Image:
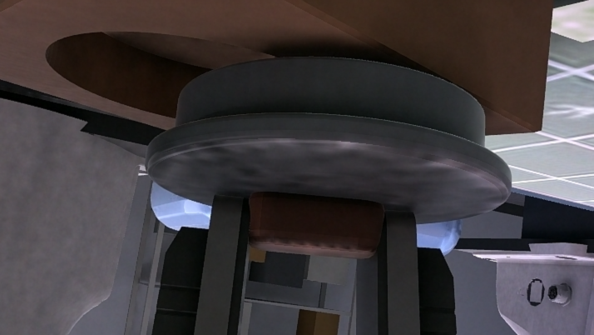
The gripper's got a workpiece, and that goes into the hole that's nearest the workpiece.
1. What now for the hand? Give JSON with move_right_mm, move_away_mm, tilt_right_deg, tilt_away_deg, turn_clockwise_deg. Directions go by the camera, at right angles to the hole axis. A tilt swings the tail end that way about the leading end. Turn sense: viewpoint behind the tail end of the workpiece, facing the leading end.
{"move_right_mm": -23.0, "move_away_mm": 15.6, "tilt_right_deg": -3, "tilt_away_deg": 5, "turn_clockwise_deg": 0}
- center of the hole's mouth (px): (206, 91)
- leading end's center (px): (328, 117)
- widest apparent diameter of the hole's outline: 319 px
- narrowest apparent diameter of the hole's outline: 83 px
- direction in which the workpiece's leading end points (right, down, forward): [0.09, -0.97, 0.23]
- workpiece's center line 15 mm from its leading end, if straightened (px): (316, 202)
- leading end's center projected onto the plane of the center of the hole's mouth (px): (332, 88)
